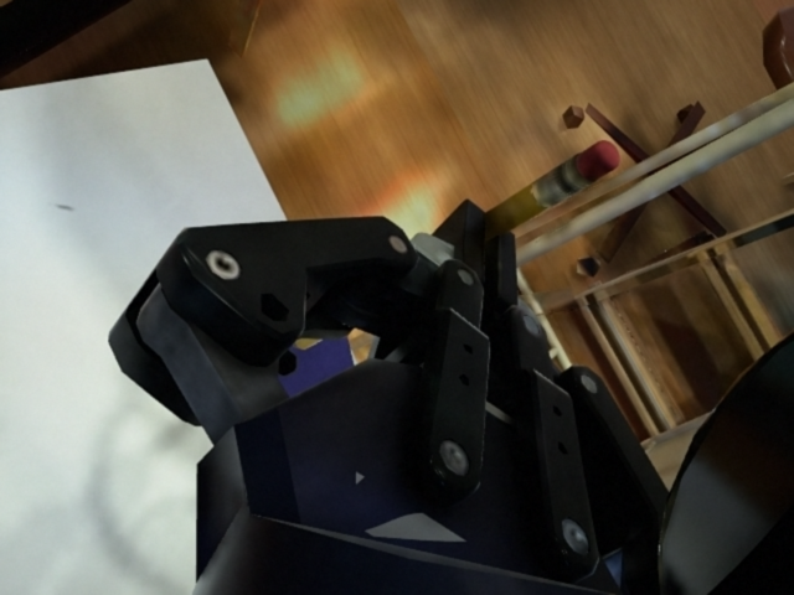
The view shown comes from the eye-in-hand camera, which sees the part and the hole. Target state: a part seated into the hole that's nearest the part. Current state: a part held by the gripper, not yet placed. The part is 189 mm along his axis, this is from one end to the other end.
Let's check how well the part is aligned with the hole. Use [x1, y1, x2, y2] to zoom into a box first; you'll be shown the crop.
[200, 290, 330, 420]
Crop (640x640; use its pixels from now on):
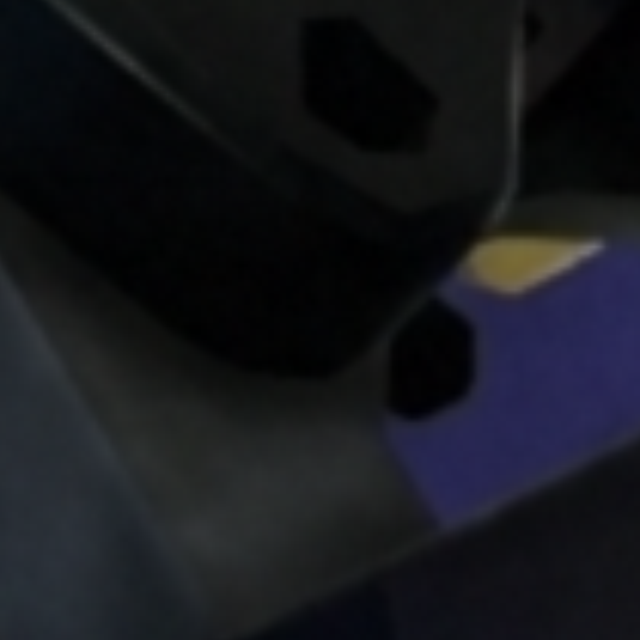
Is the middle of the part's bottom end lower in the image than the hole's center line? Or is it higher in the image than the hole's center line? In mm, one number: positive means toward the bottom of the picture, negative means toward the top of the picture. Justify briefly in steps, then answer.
Leading end at (460, 277), hole at (413, 352)
Gap along the axis ≈ 12.1 mm
Pushed straight in, it lands at (415, 311)
Its miss has a component of 41.9 px toward the top of the picture
Scale that way ≈ 10.39 px/mm
Offset = 41.9 / 10.39 = 4.0 mm
Answer: -4.0
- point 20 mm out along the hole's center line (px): (489, 298)
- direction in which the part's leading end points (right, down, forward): [-0.50, 0.29, 0.82]
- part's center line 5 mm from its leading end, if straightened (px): (480, 263)
